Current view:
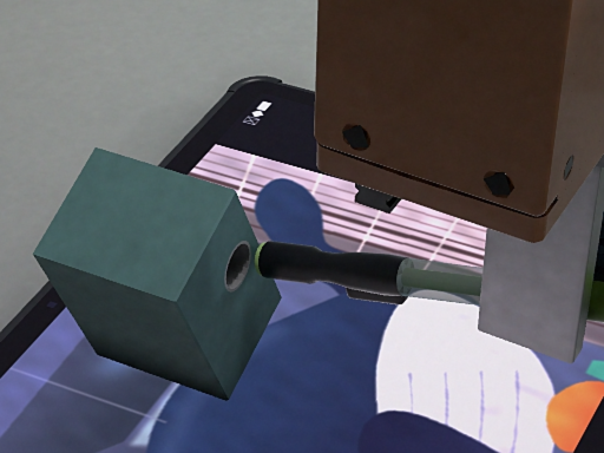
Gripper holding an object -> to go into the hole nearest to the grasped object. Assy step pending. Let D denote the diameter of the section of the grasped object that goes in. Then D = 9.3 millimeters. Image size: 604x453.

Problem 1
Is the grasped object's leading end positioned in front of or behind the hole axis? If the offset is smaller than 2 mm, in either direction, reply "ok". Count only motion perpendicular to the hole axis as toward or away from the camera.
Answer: Behind

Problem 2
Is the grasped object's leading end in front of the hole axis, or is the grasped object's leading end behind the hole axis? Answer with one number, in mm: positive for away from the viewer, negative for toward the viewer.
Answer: +5.0

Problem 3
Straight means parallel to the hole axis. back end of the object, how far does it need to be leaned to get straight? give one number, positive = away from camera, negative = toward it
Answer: +9°

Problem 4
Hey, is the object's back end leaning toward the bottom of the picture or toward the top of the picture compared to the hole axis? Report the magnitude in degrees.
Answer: 9 degrees up

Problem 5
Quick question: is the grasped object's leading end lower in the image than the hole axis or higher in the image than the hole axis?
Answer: Higher

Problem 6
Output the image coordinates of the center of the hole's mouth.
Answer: [237, 266]

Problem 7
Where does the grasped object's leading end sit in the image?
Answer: [263, 258]

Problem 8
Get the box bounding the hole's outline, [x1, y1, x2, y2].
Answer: [226, 243, 249, 288]

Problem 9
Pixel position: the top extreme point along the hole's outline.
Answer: [245, 243]

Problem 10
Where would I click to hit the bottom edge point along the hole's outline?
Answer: [230, 289]

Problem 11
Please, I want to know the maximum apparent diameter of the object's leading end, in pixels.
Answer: 37

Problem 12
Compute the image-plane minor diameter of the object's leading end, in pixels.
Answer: 19

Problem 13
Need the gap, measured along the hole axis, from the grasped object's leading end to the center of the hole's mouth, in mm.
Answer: 3.9

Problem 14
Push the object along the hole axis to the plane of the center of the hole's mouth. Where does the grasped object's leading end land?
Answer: [250, 254]

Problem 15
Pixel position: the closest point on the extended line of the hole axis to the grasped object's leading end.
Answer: [251, 270]
